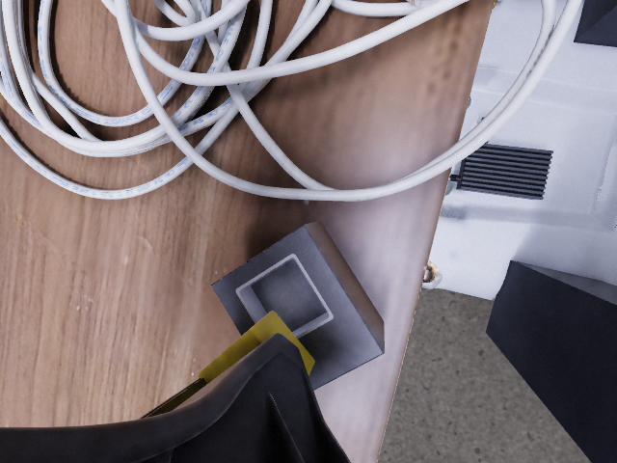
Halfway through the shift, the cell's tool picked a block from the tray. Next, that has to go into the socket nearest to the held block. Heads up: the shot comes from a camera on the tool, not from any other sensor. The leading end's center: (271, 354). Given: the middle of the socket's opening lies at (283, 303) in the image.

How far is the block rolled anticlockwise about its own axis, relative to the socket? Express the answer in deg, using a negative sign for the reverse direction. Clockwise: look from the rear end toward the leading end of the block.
+9
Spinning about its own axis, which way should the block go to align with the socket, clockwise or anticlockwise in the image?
It should go clockwise.
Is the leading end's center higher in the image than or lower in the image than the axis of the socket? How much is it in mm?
lower, 18.5 mm
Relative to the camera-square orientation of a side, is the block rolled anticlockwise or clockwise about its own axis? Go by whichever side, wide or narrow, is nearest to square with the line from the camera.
clockwise
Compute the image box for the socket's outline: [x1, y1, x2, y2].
[238, 256, 330, 349]
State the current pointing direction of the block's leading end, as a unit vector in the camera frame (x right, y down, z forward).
[0.21, -0.04, 0.98]
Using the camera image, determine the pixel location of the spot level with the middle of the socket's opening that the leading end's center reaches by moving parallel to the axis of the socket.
(275, 349)
